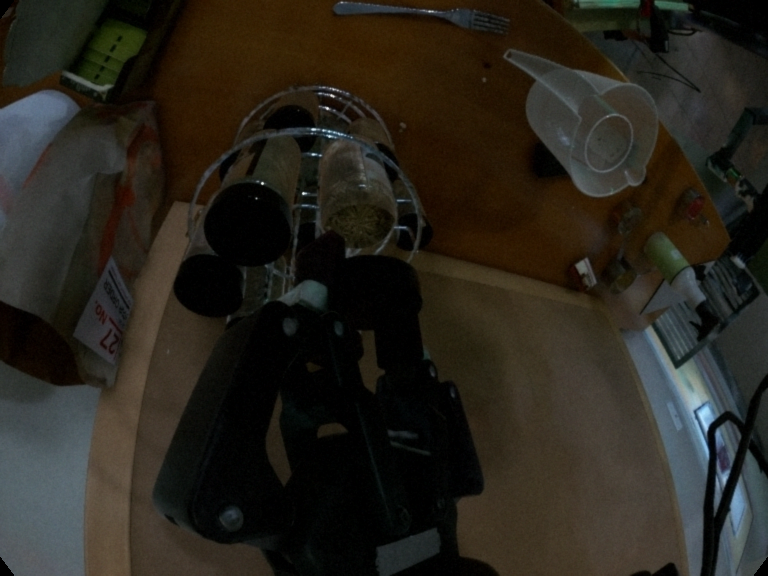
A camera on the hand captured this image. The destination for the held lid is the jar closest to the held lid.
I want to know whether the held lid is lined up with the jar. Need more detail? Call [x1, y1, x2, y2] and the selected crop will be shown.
[250, 140, 450, 340]
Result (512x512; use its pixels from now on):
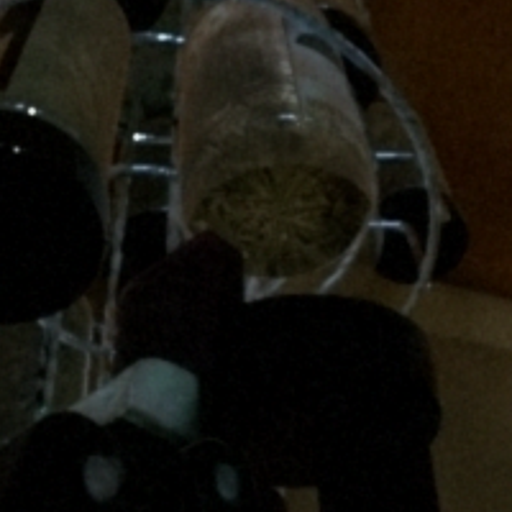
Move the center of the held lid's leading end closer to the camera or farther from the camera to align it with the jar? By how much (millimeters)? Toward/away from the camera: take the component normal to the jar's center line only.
Farther, 0.1 mm
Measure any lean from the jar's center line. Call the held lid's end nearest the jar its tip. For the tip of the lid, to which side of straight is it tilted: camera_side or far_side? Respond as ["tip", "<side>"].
["tip", "camera_side"]
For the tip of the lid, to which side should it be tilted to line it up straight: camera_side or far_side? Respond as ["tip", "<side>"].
["tip", "far_side"]
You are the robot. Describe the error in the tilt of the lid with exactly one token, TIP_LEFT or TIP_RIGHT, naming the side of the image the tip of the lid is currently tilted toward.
TIP_RIGHT
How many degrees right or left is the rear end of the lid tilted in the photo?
4.6° left.
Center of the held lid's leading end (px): x=301, y=371
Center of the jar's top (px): x=279, y=212
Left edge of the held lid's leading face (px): x=169, y=380
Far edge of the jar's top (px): x=288, y=278
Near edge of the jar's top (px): x=269, y=136
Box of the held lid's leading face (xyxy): [167, 292, 435, 430]
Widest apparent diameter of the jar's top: 178 px
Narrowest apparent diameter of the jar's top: 142 px
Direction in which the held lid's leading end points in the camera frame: [-0.07, -0.87, 0.49]
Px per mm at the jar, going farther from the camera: 3.8
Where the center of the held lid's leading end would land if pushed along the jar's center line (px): x=279, y=211
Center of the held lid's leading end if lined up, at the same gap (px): x=300, y=371
